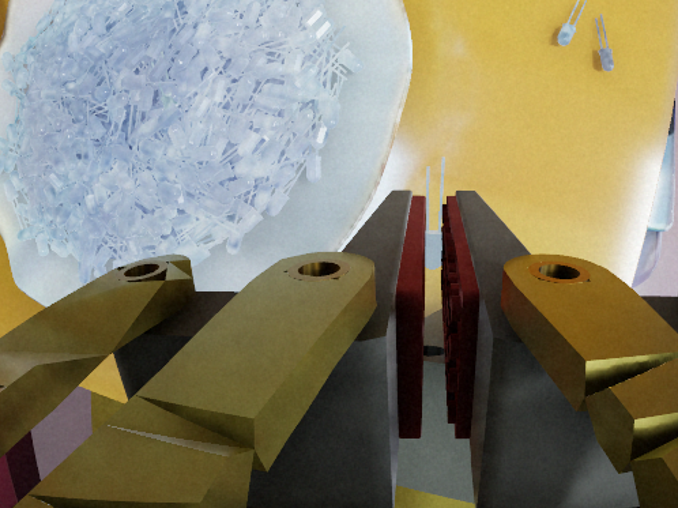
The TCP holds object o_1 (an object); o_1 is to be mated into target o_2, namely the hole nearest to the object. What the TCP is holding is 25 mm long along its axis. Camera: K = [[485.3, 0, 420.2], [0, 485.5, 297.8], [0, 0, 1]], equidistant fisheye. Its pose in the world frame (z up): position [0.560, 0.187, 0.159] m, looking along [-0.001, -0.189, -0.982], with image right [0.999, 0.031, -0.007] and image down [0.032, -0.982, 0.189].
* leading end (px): x=432, y=269
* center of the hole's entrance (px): x=428, y=350
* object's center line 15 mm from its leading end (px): x=434, y=203
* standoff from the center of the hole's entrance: 21.1 mm
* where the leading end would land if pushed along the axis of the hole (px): x=429, y=358
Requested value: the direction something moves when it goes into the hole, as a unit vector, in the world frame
[0.01, -1.00, 0.00]
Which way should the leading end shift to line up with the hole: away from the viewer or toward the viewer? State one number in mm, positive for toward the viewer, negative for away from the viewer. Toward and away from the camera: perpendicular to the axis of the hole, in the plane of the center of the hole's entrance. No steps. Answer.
-6.4
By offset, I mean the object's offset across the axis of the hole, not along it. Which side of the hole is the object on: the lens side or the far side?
the lens side
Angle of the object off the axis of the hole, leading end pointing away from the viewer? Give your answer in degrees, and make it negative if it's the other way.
5.5
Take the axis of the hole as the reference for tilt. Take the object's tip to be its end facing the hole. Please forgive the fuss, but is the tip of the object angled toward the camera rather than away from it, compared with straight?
No
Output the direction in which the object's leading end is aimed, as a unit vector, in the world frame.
[0.00, -1.00, -0.10]
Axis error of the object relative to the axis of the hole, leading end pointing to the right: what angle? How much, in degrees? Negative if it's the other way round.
-0.9
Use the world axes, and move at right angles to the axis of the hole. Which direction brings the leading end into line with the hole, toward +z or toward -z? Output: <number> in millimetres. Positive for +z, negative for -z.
-6.4
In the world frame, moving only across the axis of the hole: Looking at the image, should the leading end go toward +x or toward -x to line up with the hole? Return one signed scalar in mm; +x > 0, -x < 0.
-0.3
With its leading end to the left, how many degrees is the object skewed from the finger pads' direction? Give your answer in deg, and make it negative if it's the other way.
1.7
